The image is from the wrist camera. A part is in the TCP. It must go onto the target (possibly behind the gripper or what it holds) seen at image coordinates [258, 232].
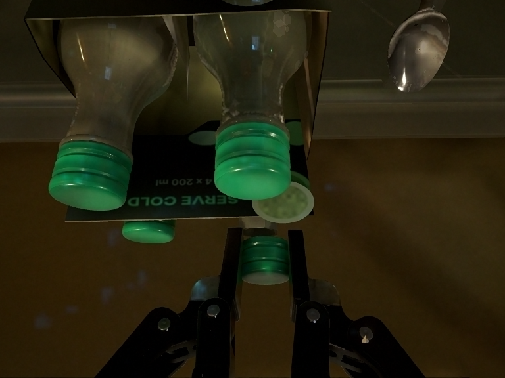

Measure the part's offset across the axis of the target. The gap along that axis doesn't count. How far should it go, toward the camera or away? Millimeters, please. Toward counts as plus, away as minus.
+4 mm
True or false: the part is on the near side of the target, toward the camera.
False
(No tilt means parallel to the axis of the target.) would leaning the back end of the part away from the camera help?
yes
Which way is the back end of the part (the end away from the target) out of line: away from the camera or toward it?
Toward it
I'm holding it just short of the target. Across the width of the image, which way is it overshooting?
To the right.
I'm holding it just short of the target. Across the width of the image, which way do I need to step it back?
To the left.
